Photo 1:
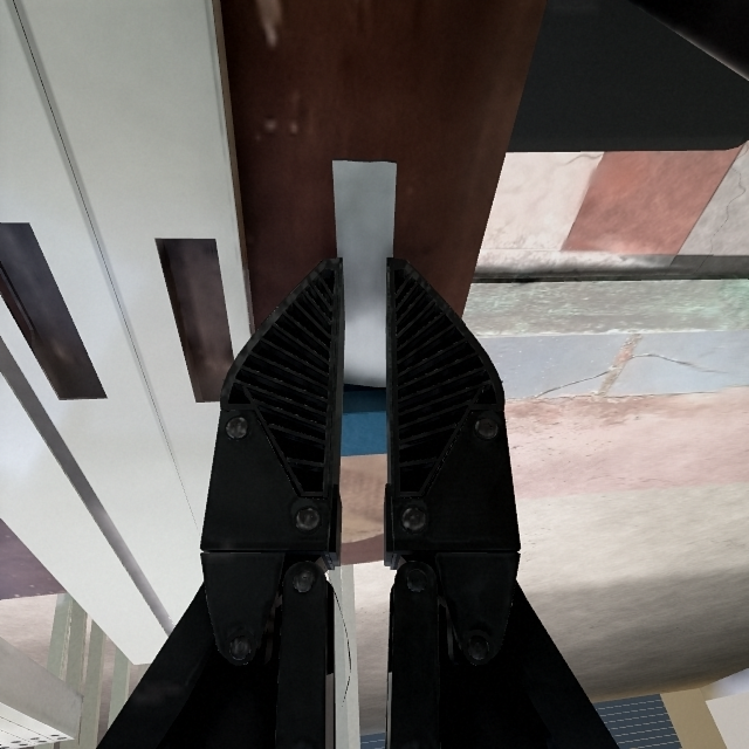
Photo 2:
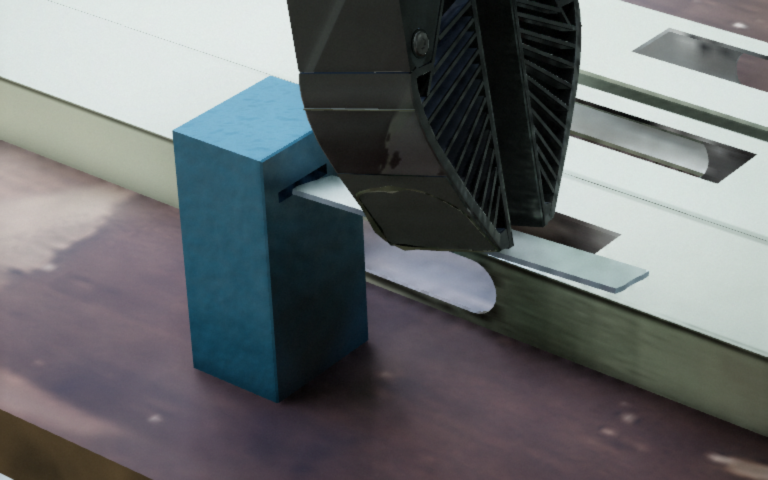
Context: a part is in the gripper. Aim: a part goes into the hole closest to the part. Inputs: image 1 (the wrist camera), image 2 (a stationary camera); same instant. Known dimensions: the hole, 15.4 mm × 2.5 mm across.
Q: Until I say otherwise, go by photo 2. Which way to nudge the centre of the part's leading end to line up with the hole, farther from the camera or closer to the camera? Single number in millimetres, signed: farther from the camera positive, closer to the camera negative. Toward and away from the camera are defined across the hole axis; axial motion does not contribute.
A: 0

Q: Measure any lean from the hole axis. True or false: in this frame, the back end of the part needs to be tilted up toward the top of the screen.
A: False

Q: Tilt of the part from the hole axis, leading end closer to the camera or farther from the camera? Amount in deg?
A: 3 degrees closer

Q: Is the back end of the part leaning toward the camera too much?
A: No

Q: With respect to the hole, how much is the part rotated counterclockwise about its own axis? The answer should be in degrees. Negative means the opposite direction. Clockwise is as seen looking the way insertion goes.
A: -13

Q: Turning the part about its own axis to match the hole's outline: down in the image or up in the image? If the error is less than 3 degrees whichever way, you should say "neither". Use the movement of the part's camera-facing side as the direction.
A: Down
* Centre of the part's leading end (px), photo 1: (365, 384)
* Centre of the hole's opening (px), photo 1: (365, 387)
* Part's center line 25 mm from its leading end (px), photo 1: (365, 328)
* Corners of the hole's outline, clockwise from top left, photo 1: (341, 385), (387, 383), (388, 389), (341, 391)
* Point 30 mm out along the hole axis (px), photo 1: (372, 319)
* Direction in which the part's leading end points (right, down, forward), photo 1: [-0.01, 0.66, 0.75]
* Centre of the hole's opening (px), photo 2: (302, 183)
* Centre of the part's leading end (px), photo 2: (310, 183)
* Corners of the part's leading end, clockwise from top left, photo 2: (290, 188), (330, 174), (329, 179), (289, 193)
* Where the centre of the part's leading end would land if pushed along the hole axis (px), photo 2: (302, 181)
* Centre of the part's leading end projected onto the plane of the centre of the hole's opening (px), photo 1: (365, 388)

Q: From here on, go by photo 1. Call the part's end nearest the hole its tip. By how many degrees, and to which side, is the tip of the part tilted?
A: 4° to the right

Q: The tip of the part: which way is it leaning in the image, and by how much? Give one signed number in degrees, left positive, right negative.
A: -4°
